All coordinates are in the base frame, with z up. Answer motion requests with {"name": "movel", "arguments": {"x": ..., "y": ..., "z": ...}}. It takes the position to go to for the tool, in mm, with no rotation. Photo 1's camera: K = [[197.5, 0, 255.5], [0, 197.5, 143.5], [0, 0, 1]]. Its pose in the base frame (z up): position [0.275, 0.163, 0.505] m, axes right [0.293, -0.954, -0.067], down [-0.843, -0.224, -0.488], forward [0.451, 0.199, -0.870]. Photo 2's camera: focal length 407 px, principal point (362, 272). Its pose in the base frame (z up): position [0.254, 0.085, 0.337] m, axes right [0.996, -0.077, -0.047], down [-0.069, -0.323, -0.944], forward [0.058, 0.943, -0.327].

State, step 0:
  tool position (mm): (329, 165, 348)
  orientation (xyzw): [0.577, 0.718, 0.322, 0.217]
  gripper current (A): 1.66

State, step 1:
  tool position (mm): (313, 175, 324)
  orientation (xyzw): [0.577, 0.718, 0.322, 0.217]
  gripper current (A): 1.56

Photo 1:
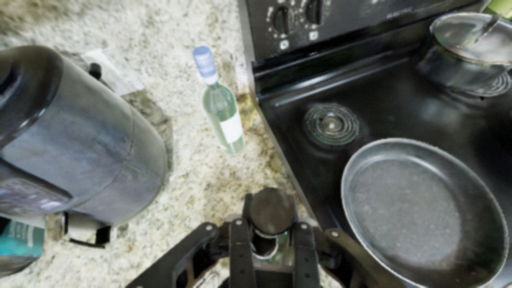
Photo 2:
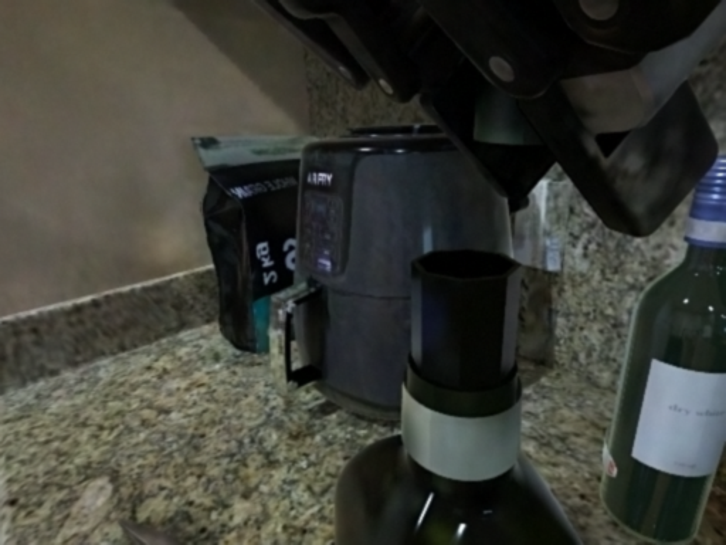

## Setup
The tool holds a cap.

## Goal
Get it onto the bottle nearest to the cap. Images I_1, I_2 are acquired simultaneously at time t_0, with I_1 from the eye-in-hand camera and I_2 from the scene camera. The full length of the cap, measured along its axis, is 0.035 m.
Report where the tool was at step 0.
(329, 165, 348)
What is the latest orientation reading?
[0.577, 0.718, 0.322, 0.217]
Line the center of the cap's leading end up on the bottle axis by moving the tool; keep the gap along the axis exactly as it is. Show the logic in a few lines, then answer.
Now at (313, 175, 324)
Move by (-16, 3, 0)
x: 313 - 16 = 297
y: 175 + 3 = 178
z: 324 + 0 = 324
=> {"name": "movel", "arguments": {"x": 297, "y": 178, "z": 324}}
